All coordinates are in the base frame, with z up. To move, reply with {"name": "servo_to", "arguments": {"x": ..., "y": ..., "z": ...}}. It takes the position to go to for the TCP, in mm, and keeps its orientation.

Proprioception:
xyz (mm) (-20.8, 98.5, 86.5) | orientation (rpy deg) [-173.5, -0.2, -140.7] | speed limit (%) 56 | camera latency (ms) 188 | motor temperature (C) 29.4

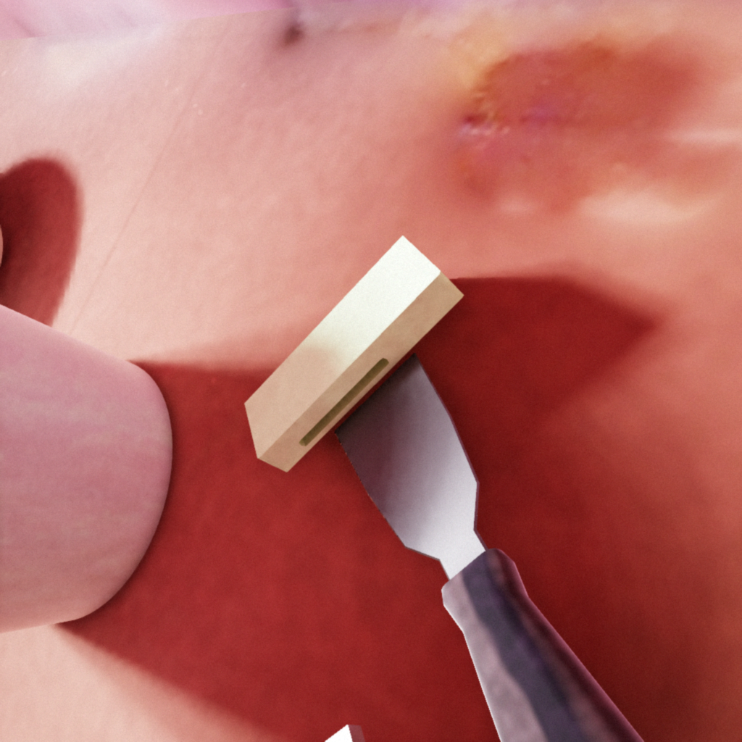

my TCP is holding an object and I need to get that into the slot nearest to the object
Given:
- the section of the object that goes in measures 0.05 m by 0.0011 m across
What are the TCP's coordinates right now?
(-20.8, 98.5, 86.5)
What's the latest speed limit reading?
56%
